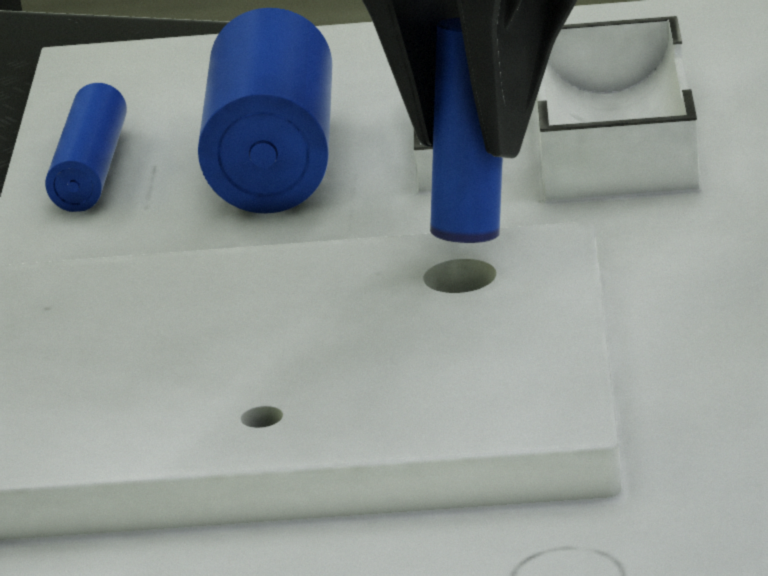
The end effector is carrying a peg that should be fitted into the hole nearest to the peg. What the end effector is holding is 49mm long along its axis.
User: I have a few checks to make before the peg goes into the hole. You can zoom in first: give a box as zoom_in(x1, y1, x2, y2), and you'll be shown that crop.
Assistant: zoom_in(270, 30, 590, 350)
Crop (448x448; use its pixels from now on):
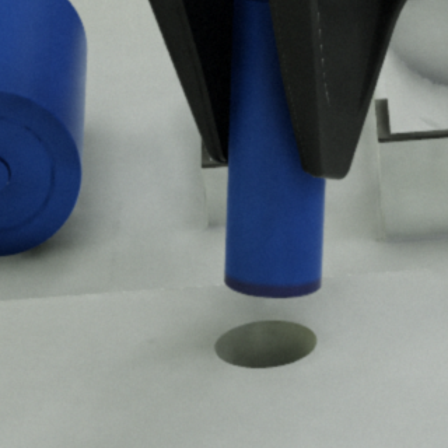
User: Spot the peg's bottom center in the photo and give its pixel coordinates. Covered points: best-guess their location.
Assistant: [272, 286]
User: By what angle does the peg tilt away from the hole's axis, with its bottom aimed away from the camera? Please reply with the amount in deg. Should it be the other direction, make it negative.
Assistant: -11.4
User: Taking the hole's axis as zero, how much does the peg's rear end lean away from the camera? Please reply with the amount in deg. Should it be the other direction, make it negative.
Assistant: 11.4
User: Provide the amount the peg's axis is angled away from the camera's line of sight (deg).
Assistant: 75.0
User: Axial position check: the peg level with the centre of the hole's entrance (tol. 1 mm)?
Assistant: No
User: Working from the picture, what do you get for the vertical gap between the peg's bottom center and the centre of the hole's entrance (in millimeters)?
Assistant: 9.0
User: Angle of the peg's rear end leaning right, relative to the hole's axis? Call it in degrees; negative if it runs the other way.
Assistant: 7.1
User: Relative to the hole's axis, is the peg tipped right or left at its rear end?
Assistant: Right
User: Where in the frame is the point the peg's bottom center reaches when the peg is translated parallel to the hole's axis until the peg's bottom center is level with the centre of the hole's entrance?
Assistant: [276, 334]
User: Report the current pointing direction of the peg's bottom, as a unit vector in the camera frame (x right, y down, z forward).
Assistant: [-0.03, 0.96, 0.28]
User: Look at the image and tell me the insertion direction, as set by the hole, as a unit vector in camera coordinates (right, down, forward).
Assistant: [0.09, 0.88, 0.46]
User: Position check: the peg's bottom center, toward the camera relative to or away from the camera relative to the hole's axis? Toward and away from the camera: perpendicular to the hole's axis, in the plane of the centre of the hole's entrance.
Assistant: Away
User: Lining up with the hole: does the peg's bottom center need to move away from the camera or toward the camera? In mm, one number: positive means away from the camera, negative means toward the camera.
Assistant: -3.0
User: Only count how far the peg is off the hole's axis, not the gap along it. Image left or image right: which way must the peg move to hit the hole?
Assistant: Image left
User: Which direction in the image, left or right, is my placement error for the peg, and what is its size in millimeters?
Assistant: Right, 2.0 mm
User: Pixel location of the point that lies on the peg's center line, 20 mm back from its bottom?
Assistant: [277, 168]
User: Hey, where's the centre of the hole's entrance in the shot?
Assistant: [265, 343]
